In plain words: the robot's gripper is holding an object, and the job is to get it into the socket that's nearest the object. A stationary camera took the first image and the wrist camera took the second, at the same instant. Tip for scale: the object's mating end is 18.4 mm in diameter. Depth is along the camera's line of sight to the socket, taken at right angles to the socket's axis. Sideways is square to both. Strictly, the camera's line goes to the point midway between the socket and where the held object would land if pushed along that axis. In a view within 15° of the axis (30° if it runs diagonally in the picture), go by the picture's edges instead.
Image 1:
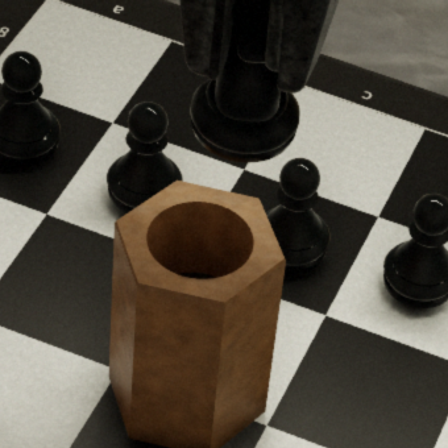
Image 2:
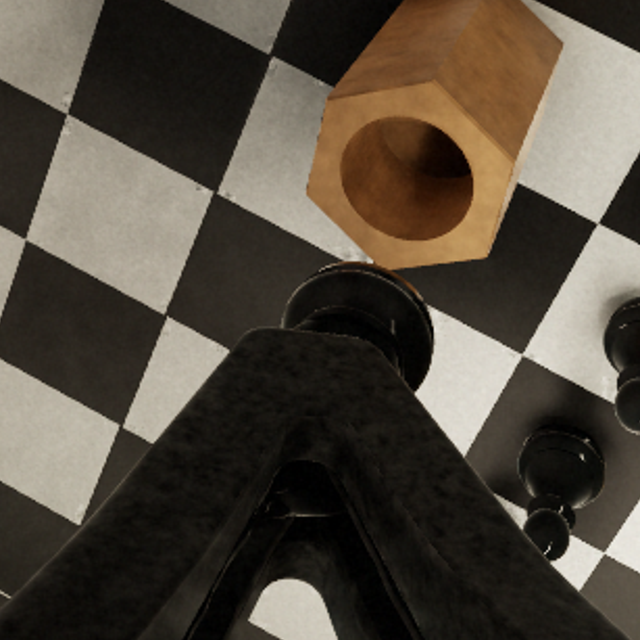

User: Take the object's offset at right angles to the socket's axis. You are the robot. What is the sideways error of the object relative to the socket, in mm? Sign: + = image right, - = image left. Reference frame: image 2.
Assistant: +4 mm
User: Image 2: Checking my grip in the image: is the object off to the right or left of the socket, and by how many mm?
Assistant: Right, 4 mm
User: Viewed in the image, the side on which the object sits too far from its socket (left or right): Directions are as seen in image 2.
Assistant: Right
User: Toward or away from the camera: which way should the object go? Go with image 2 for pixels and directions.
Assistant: Toward the camera
